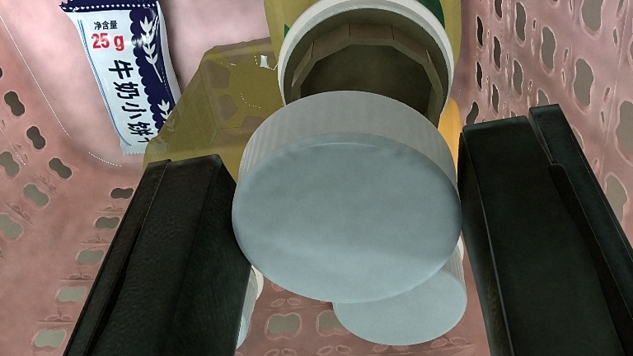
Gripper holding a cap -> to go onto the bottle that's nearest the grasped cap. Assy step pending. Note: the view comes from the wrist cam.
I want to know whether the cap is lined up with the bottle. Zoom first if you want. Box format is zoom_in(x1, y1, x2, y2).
zoom_in(200, 0, 540, 340)
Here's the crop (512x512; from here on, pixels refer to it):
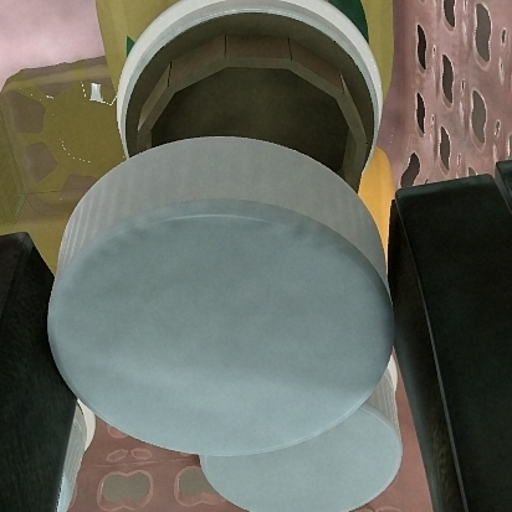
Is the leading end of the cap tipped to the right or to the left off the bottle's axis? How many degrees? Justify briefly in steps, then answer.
Leading end at (219, 277)
10 mm back along its center line: (218, 333)
If it were straight, that would be at (218, 332)
The difference has a component of 0.3 px to the right
At about 9.0 px/mm, that's 0.3 / 9.0 = 0.0 mm
Its rear end leans asin(0.0 / 10) = 0° that way
Answer: 0°
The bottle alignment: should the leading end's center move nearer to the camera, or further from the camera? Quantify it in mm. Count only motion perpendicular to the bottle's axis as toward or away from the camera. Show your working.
Leading end at (219, 277), bottle at (249, 165)
Gap along the axis ≈ 23.3 mm
Pushed straight on, it lands at (222, 178)
Its miss has a component of 13.0 px further from the camera
Scale that way ≈ 6.0 px/mm
Offset = 13.0 / 6.0 = 2.2 mm
Answer: Nearer, 2.2 mm
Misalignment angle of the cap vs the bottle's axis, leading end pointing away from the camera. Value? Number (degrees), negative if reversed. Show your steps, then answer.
If it were straight, the cap would be seen about 38° from end-on
It's seen about 39° from end-on
Its rear end leans 39 - 38 = 1° further from the camera, so its leading end points nearer to the camera
Answer: -1
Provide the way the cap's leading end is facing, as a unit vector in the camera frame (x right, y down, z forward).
[0.06, -0.62, 0.78]
